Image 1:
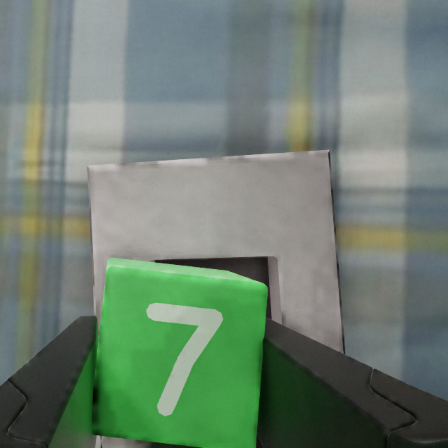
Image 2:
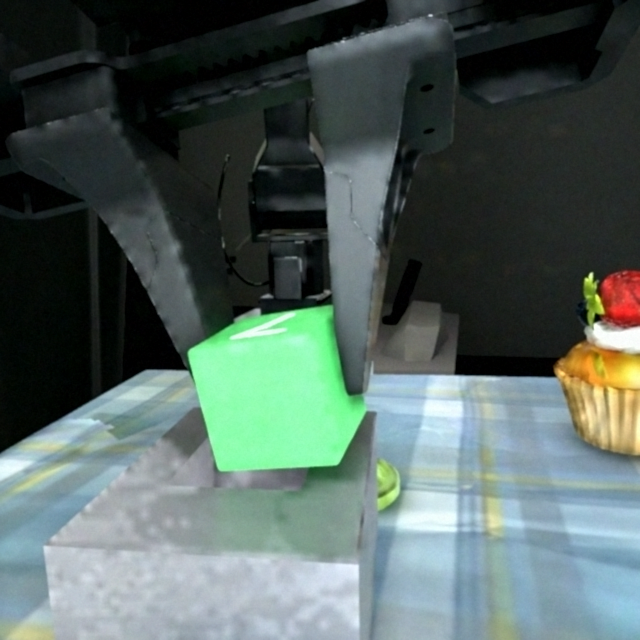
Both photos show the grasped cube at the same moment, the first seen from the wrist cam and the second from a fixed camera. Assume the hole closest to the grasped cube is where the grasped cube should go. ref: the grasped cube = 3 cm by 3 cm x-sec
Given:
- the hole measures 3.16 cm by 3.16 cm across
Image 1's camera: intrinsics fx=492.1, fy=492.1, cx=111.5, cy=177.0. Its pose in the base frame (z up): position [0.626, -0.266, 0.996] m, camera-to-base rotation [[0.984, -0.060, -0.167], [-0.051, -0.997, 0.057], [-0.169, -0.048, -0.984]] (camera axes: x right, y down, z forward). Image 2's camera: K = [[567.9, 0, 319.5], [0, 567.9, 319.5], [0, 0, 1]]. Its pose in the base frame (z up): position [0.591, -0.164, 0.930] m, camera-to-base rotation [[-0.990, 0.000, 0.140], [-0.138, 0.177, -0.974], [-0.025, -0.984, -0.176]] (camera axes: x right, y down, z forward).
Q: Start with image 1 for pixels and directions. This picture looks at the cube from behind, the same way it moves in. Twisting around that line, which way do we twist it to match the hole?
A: Counterclockwise.

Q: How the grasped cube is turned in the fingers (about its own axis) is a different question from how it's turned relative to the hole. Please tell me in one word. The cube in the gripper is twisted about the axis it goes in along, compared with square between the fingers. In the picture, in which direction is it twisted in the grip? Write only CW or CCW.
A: CW

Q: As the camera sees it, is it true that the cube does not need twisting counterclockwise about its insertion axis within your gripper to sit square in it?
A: No

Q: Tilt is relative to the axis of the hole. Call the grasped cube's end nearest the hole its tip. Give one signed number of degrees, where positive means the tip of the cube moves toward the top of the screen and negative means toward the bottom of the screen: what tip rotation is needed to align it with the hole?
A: 3

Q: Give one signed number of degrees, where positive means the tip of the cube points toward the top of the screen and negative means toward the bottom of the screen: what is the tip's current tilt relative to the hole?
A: -3

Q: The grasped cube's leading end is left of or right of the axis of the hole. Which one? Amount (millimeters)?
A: Left, 12.6 mm

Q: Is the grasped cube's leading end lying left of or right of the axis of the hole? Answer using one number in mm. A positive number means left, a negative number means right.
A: 12.6
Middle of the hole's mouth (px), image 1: (215, 322)
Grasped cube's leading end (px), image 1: (162, 326)
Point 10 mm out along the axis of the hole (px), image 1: (216, 333)
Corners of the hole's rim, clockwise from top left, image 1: (148, 260), (277, 255), (286, 388), (155, 387)
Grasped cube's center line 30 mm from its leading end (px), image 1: (180, 359)
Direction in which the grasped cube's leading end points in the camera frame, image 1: [0.00, 0.10, 0.99]
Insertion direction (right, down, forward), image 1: [0.17, 0.05, 0.98]
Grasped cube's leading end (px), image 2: (297, 440)
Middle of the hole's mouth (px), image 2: (249, 459)
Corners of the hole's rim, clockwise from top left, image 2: (210, 434), (319, 437), (300, 491), (165, 485)
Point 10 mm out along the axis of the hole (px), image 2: (248, 421)
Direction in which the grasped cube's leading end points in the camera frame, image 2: [0.20, 0.96, 0.19]
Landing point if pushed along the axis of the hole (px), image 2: (298, 461)
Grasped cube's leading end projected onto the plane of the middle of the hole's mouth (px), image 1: (164, 320)

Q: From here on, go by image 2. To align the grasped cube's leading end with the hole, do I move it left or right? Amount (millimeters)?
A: Left, 12.1 mm

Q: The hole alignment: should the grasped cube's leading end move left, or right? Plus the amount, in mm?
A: Left, 12.1 mm
